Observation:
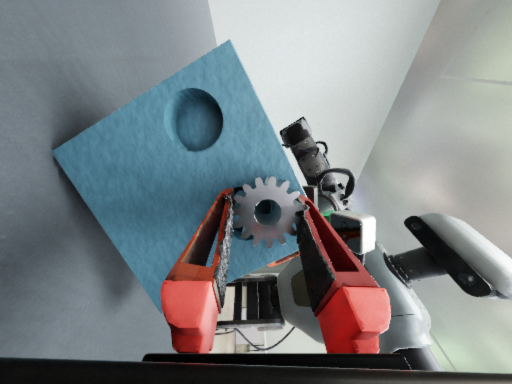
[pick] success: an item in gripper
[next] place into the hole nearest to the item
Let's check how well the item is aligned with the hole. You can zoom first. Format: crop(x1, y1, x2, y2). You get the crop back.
crop(180, 120, 360, 300)
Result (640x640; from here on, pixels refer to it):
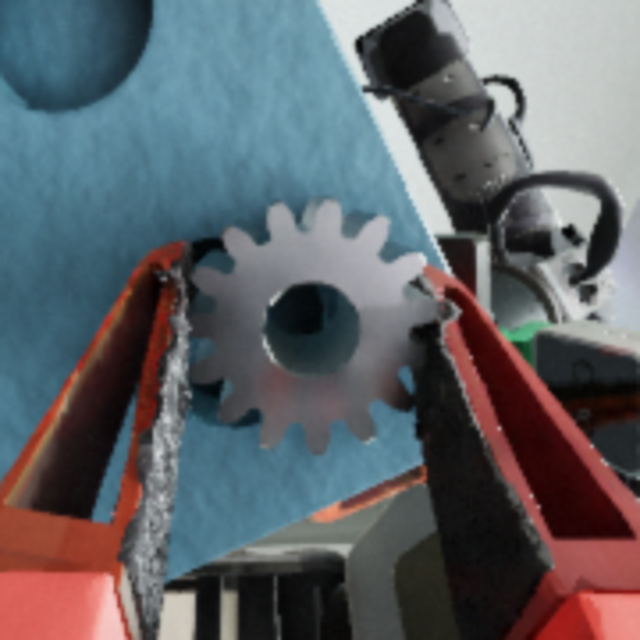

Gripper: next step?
Move the item 15.4 mm left and 8.8 mm toward the bottom of the picture. Then push it straight in.
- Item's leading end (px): (301, 299)
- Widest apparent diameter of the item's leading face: 204 px
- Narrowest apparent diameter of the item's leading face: 199 px
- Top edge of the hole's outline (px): (228, 235)
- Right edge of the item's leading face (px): (403, 299)
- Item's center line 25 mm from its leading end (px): (311, 329)
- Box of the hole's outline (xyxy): [131, 236, 328, 427]
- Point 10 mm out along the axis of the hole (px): (224, 349)
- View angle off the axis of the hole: 18 degrees
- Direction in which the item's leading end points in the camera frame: [-0.01, -0.11, 0.99]

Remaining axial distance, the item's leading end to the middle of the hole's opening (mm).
Unclear from this far: roughly 0 to 8 mm. A closer look would help.
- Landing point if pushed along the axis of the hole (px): (300, 295)
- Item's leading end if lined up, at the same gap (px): (227, 339)
